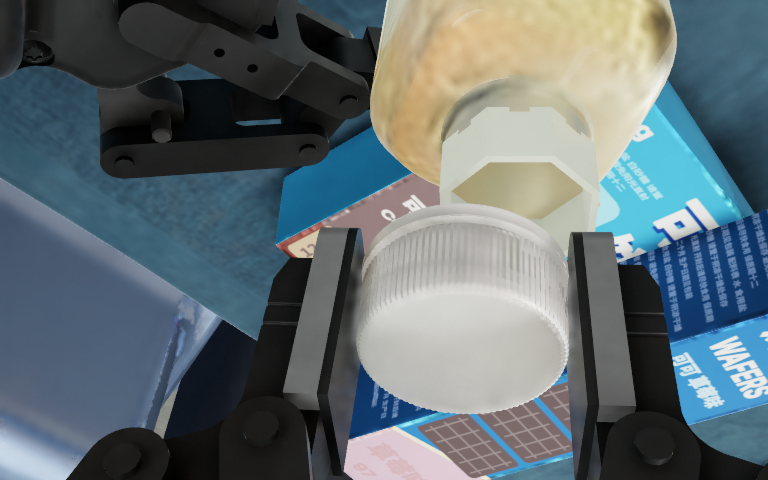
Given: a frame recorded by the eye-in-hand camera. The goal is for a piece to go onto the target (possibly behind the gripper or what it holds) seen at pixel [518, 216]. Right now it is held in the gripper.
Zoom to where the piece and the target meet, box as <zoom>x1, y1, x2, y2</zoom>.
<zoom>240, 70, 650, 480</zoom>
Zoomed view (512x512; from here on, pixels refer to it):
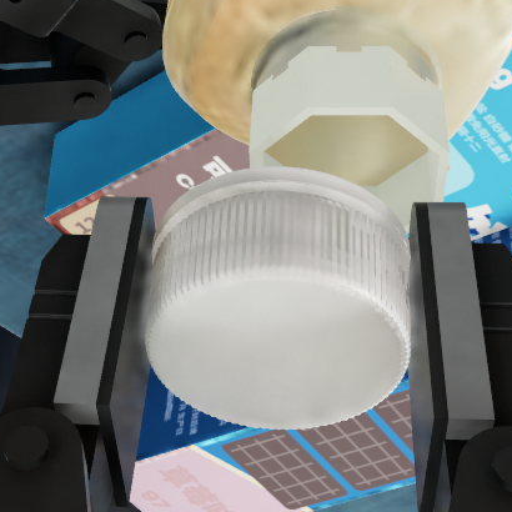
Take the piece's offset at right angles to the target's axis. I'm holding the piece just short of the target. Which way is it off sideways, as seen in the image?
Left.
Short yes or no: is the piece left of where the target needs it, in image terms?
Yes
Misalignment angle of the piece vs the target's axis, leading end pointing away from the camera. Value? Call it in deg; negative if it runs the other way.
-1
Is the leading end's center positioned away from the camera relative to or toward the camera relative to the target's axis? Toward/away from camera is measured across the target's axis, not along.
away
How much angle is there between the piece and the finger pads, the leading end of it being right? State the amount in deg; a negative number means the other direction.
0
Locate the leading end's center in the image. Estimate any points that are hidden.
[279, 258]
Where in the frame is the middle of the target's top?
[348, 182]
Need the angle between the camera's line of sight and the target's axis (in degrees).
43 degrees
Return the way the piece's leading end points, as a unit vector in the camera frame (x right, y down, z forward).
[0.09, -0.71, 0.69]
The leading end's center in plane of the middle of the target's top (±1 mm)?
no
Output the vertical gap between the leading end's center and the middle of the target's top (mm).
14.2 mm
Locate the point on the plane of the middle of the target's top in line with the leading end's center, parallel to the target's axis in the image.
[282, 190]
